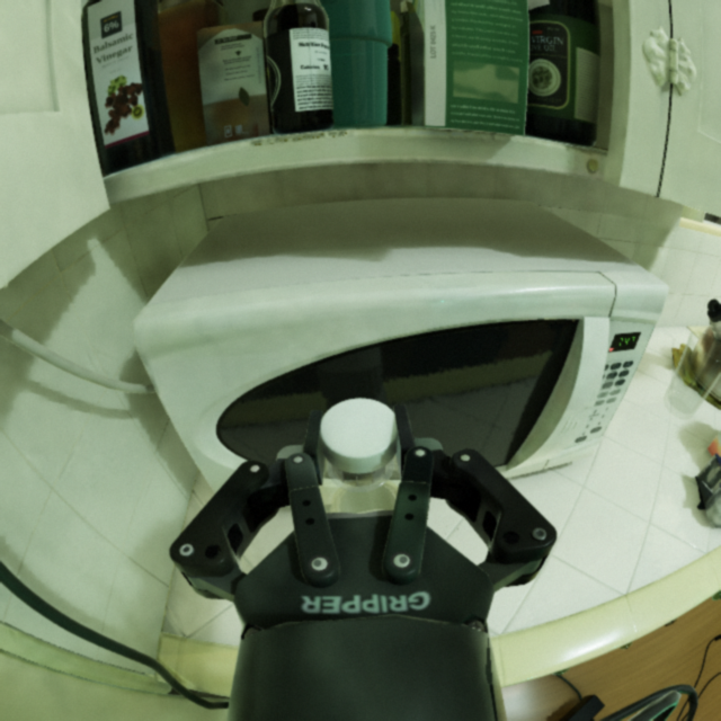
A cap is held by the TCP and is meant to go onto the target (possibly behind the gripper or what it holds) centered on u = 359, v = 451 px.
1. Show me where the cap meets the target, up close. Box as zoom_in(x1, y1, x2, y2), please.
zoom_in(290, 400, 410, 520)
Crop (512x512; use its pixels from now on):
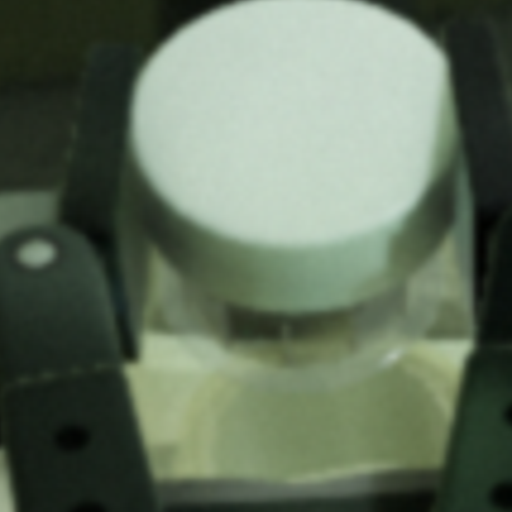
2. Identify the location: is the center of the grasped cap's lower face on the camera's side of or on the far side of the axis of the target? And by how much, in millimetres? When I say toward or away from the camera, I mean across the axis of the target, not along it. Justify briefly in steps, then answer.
Bottom at (299, 179), target at (296, 219)
Gap along the axis ≈ 14.2 mm
Pushed straight on, it lands at (304, 247)
Its miss has a component of 28.6 px towards the camera
Scale that way ≈ 5.97 px/mm
Offset = 28.6 / 5.97 = 4.8 mm
Answer: Camera's side, 4.8 mm
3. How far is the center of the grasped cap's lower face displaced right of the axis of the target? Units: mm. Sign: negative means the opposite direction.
0.7
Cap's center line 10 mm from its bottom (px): (295, 127)
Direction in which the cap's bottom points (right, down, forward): [0.04, 0.79, 0.62]
